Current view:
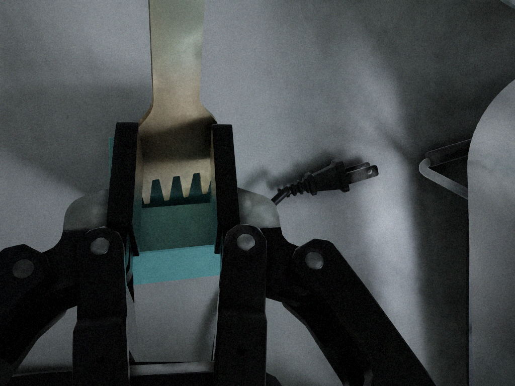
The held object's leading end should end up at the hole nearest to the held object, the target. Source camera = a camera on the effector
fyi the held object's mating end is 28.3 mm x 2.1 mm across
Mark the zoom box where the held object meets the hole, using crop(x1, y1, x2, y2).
crop(70, 0, 350, 280)
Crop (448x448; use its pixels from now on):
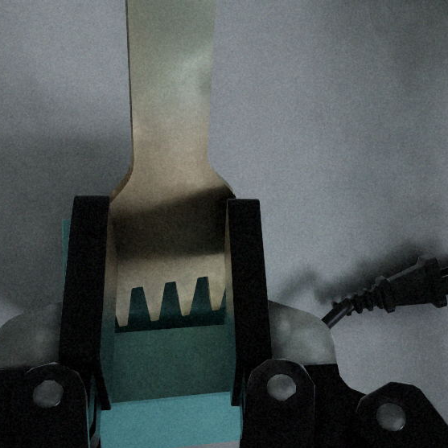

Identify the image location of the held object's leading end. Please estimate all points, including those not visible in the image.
(169, 314)

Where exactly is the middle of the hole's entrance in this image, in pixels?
(162, 320)

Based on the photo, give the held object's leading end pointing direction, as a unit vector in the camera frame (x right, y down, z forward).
[-0.14, 0.60, 0.79]

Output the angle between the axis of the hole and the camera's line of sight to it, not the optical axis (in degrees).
38°

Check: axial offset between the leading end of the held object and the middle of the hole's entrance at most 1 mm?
Yes

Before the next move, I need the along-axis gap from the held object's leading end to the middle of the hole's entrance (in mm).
0.3 mm

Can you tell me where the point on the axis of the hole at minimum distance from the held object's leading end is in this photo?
(162, 319)

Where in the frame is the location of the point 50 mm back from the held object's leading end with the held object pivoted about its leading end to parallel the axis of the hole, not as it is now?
(170, 154)

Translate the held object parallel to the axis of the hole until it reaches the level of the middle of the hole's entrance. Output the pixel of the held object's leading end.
(169, 315)

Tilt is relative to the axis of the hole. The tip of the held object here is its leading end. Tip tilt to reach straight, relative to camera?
2° toward the camera.

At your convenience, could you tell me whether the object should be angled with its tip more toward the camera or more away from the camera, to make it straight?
Toward

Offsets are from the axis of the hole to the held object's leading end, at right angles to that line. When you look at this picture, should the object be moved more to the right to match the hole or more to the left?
left

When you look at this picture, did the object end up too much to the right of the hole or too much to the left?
right

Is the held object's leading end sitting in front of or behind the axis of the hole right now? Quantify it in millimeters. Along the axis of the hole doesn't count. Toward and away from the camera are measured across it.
Behind, 1.6 mm

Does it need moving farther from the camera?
No.

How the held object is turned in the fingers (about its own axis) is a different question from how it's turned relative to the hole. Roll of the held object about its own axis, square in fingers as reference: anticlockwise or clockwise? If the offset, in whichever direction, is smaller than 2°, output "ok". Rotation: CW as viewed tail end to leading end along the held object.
Anticlockwise

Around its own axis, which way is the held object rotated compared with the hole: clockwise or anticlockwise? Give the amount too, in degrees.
Anticlockwise, 7°
